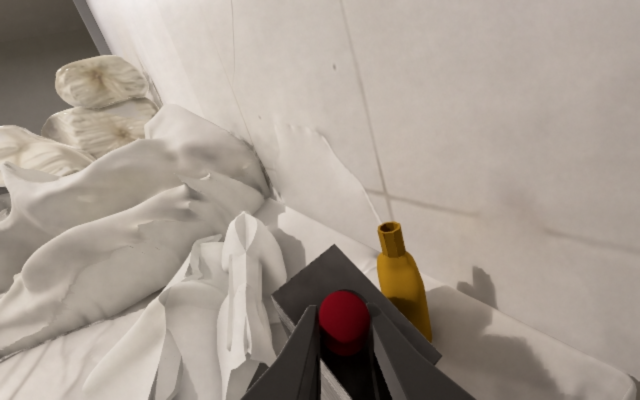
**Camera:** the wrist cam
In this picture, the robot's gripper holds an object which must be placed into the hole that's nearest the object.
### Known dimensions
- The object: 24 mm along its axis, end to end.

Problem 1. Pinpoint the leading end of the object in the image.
(343, 328)
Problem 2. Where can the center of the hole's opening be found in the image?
(347, 315)
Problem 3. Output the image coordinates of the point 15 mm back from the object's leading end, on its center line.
(347, 321)
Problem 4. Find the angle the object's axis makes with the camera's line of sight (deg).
10
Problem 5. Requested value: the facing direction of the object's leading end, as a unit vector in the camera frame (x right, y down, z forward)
[-0.03, 0.52, 0.85]
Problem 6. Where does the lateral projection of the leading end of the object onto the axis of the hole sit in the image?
(348, 313)
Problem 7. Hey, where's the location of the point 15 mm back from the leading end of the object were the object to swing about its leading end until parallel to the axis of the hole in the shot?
(347, 319)
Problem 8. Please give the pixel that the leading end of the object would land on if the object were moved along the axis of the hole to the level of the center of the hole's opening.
(342, 330)
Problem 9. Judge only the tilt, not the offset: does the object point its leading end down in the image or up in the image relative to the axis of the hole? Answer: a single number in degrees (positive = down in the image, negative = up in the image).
-2
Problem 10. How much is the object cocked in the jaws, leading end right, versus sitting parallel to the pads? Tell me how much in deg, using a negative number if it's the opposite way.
-5
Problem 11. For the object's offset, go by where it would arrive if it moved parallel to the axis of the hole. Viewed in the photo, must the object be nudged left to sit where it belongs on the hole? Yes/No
No
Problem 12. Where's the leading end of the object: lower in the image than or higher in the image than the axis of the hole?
lower
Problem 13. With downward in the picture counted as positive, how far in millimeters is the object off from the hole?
+5.4 mm
